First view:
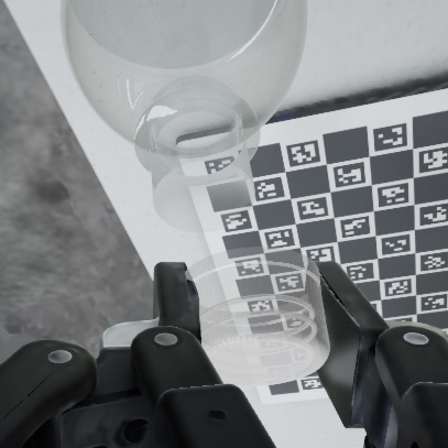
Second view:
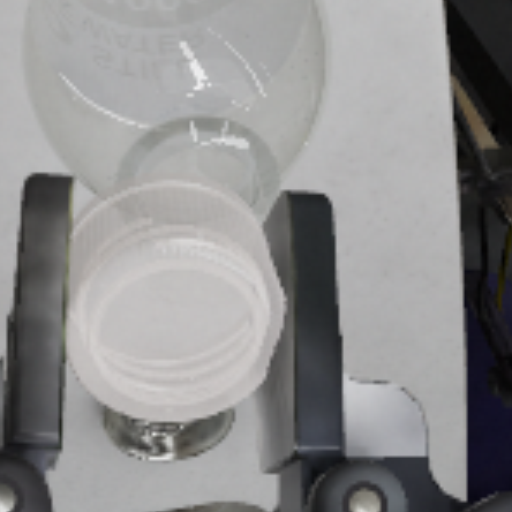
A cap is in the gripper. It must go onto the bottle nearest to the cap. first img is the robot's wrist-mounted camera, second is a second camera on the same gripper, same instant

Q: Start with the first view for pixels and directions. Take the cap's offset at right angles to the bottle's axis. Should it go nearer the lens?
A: Yes

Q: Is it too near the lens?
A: No

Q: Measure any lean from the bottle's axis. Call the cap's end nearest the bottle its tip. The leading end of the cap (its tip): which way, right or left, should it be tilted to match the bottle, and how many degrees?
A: Left, 2°

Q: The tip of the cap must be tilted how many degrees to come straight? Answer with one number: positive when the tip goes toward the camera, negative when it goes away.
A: -10°

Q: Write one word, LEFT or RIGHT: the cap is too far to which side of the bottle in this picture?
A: RIGHT
